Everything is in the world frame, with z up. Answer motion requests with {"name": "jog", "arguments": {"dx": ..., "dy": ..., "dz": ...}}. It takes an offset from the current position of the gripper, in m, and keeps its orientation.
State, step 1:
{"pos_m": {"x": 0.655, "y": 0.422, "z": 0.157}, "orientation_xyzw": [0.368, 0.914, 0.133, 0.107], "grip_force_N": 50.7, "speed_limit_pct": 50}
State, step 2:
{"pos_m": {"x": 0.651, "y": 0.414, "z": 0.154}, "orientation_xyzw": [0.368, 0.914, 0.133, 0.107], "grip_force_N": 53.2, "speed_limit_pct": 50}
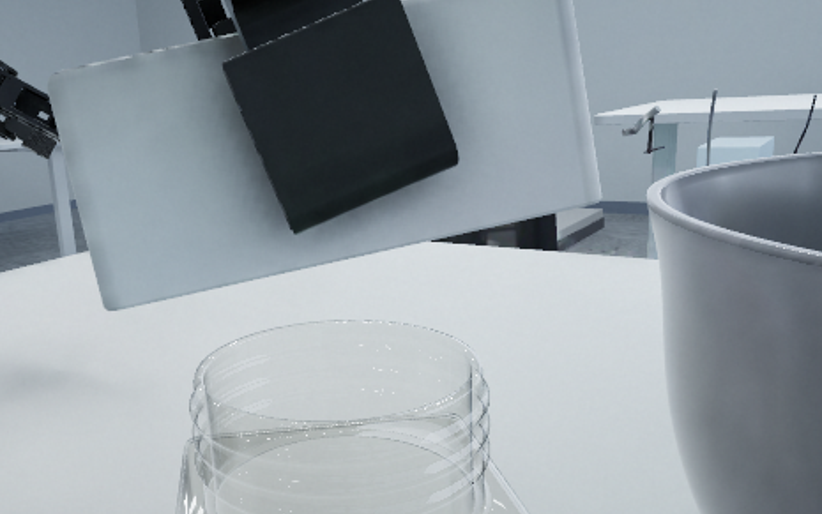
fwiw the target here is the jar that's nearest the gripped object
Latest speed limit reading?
50%
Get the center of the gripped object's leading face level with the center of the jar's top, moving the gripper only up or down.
{"name": "jog", "arguments": {"dx": 0.000, "dy": 0.000, "dz": -0.022}}
